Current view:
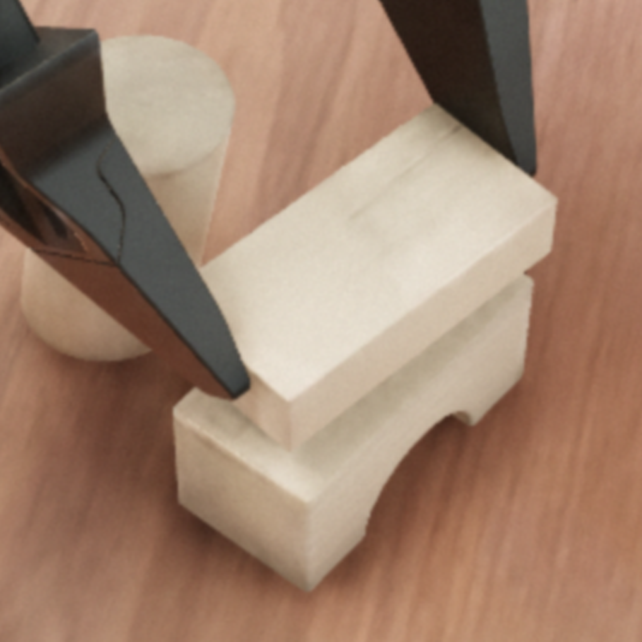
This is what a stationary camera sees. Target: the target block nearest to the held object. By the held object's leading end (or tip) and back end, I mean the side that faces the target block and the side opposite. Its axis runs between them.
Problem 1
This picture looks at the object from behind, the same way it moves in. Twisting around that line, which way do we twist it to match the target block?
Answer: Counterclockwise.
